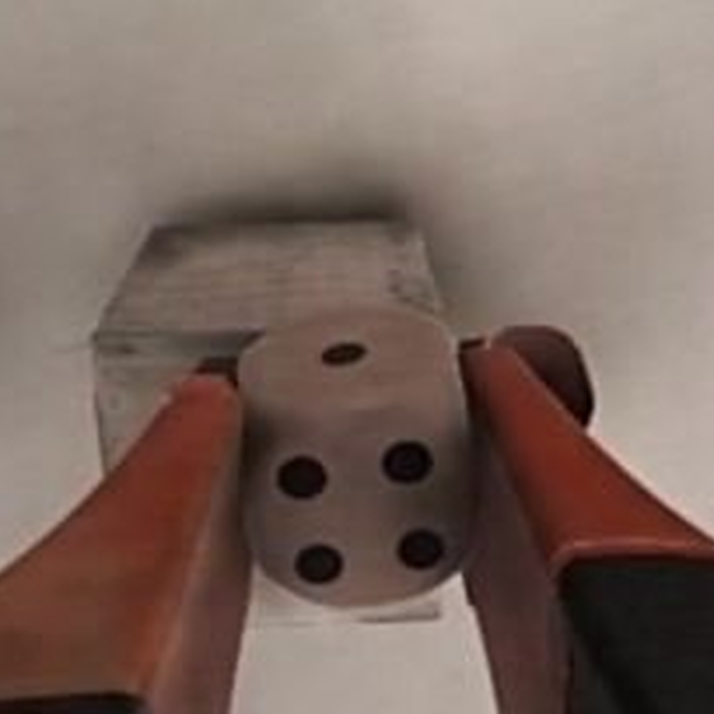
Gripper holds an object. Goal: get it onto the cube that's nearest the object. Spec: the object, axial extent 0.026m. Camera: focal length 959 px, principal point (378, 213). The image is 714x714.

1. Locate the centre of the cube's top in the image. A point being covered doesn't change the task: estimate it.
(274, 488)
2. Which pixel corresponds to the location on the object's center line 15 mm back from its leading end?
(360, 456)
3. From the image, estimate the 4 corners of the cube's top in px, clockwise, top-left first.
(84, 335), (448, 326), (443, 624), (115, 636)
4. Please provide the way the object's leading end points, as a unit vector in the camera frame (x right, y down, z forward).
[-0.04, -0.33, 0.94]
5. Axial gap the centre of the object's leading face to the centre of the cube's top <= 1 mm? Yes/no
yes
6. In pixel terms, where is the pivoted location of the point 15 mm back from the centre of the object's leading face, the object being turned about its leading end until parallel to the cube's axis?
(360, 452)
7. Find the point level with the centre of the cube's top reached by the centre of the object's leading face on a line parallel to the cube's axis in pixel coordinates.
(357, 391)
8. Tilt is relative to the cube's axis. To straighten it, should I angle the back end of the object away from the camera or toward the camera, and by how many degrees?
Toward the camera, 2 degrees
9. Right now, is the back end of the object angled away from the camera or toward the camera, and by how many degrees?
Away from the camera, 2 degrees
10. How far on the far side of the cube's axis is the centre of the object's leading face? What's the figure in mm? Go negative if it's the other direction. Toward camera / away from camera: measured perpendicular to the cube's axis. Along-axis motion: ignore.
-15.3
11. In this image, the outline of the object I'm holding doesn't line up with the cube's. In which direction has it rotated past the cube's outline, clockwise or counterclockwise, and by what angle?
Counterclockwise, 8°.
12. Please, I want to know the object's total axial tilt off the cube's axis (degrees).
2
